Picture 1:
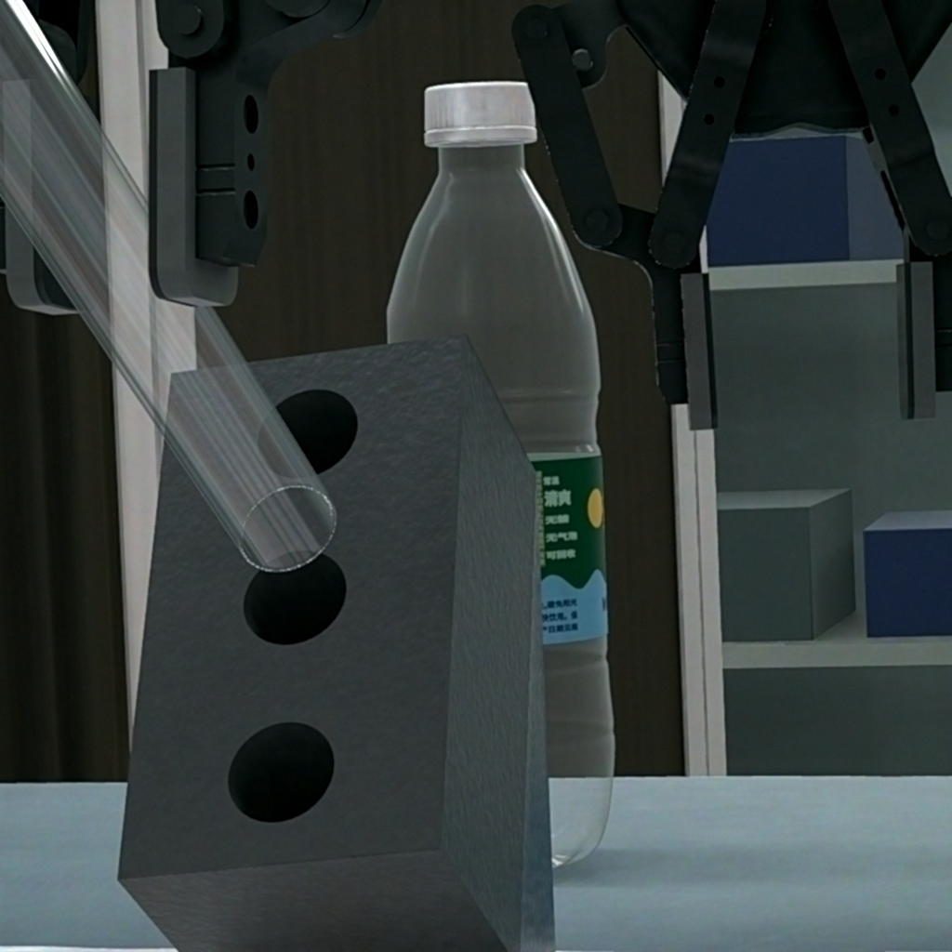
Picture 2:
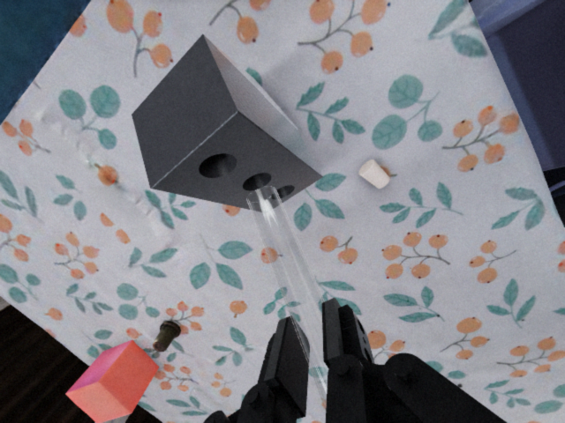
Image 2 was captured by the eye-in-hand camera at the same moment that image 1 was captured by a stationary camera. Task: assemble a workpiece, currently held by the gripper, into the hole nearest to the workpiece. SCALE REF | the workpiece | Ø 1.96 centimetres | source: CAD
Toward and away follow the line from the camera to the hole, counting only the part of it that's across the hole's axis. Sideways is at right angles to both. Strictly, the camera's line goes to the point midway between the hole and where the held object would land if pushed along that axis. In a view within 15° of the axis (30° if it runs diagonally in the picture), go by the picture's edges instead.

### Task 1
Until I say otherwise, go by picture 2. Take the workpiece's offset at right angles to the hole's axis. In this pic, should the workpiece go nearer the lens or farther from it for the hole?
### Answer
Farther
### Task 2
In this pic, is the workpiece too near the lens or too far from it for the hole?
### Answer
Too near
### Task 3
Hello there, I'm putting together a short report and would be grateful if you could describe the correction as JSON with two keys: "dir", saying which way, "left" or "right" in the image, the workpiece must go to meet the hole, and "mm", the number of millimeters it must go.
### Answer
{"dir": "right", "mm": 0.7}
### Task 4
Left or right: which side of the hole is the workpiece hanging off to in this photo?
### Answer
left
